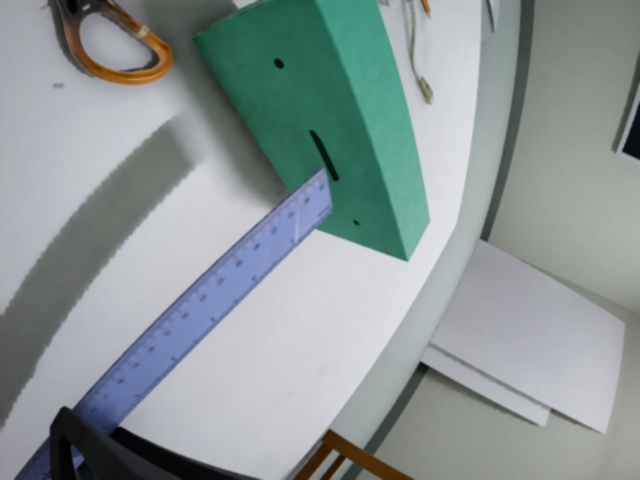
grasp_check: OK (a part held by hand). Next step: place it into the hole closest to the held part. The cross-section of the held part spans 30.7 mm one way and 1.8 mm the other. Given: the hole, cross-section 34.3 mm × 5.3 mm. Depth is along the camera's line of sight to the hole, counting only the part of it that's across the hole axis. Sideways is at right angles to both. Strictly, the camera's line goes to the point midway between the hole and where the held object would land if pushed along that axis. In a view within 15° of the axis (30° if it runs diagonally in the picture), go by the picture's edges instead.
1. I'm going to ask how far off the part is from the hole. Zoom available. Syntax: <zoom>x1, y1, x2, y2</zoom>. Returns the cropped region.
<zoom>40, 110, 360, 430</zoom>
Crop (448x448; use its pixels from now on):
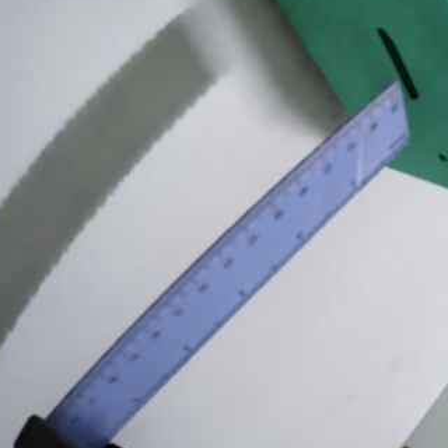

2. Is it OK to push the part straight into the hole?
No. Tilt the part's back end 9 degrees to the right, pivoting on its leading end. Twist it 11 degrees anticlockwise, as seen from its back end. Shift the part 1.1 cm to the left. Then push it straight in.

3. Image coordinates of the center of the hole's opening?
(400, 66)

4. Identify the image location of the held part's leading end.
(405, 111)

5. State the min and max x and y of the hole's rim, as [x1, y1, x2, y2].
[377, 28, 418, 99]

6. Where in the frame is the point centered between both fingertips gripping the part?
(66, 445)

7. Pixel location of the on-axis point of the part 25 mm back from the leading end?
(354, 157)

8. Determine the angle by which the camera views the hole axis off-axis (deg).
58

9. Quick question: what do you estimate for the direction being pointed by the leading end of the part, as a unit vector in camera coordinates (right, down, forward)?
[0.66, -0.66, 0.36]

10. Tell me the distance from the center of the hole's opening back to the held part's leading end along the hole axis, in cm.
1.2

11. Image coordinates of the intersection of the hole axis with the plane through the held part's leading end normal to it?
(380, 89)

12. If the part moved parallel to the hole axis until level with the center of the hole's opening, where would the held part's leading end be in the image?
(424, 87)
